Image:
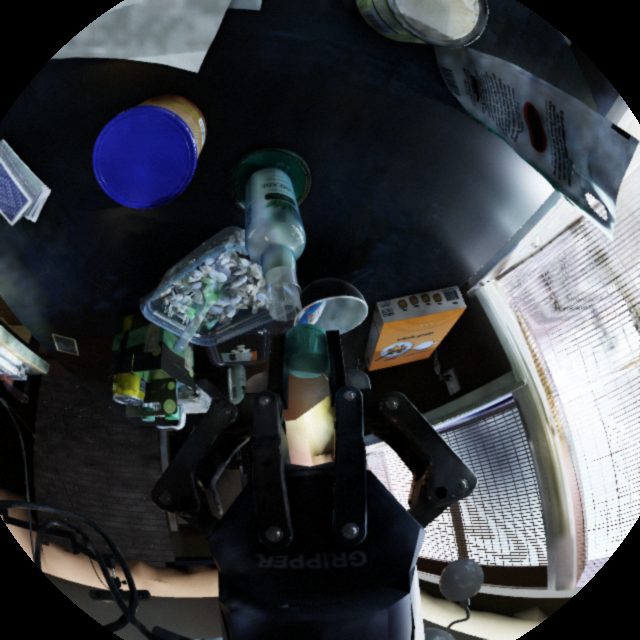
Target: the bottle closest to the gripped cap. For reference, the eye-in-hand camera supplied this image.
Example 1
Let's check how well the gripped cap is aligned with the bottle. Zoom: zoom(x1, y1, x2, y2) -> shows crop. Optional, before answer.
zoom(220, 280, 330, 390)
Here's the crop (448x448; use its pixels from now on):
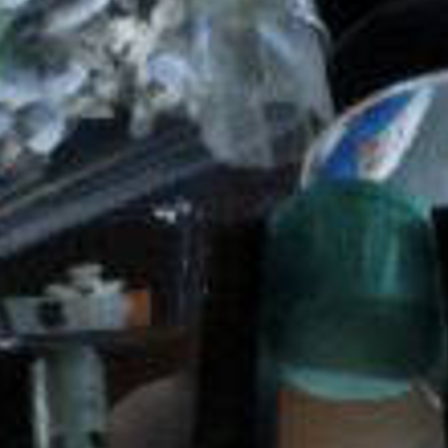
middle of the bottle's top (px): (269, 133)
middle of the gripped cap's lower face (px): (351, 236)
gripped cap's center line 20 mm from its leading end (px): (354, 347)
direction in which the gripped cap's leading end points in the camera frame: [-0.05, -0.70, 0.71]
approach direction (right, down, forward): [-0.20, -0.85, 0.49]
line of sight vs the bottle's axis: 57 degrees
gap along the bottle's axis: 19.0 mm
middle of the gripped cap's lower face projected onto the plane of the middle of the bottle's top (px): (330, 128)
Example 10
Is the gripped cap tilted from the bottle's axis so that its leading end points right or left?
right
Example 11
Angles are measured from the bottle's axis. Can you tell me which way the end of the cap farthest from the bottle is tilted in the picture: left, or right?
Left
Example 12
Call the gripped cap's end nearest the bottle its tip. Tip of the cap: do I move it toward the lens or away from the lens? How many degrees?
Toward the lens, 15°
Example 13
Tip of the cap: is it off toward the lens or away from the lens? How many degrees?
Away from the lens, 15°
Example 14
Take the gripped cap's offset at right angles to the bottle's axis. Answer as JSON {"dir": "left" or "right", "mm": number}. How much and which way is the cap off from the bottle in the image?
{"dir": "right", "mm": 9.5}
